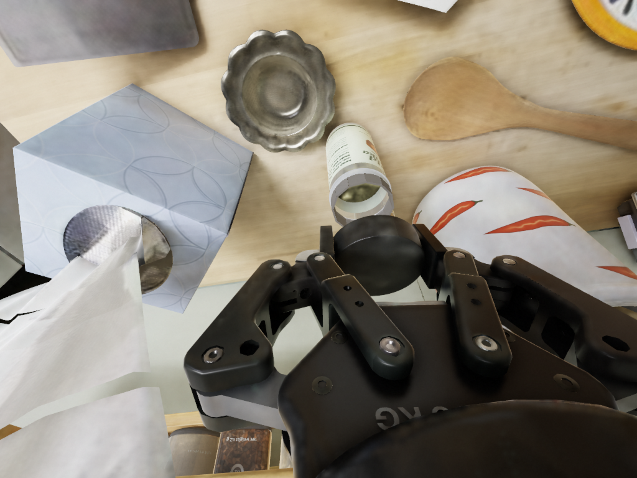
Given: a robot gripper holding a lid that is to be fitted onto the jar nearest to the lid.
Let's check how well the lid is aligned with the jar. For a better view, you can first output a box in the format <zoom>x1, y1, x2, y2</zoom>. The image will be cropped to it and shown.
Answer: <zoom>260, 110, 480, 330</zoom>
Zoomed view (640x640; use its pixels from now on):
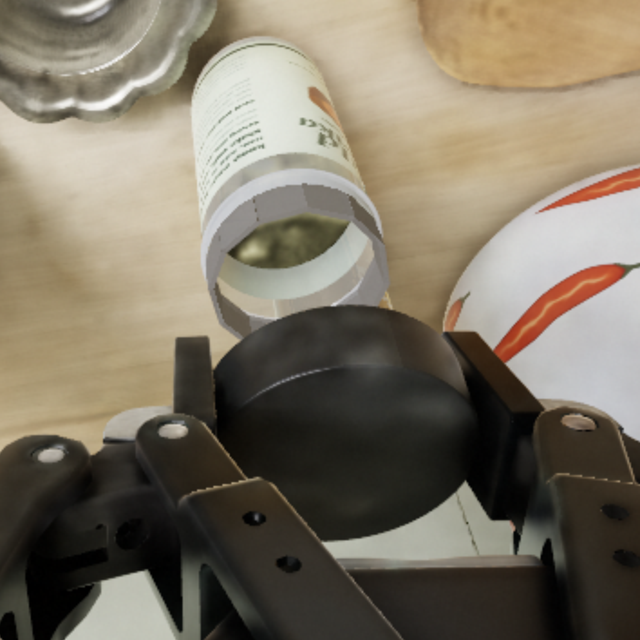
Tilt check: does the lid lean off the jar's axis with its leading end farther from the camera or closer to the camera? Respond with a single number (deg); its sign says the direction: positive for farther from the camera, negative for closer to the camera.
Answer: -1
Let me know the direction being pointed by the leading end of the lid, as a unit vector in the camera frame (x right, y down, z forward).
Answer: [-0.01, -0.70, 0.72]
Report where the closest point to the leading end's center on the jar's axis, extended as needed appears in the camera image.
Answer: [332, 430]
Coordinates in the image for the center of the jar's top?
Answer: [298, 286]
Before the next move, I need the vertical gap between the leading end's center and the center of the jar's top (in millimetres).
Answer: 49.0 mm
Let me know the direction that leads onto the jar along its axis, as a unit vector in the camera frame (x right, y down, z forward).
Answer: [-0.02, -0.68, 0.73]
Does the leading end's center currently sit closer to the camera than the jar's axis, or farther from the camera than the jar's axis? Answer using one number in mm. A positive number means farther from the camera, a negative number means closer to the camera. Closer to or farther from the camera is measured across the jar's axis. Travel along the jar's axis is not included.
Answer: -7.6
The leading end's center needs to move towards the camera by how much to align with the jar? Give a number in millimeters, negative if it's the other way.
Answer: -7.6
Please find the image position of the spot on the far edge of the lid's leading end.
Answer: [347, 481]
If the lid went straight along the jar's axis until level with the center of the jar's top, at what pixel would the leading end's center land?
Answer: [295, 262]
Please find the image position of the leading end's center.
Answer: [329, 404]
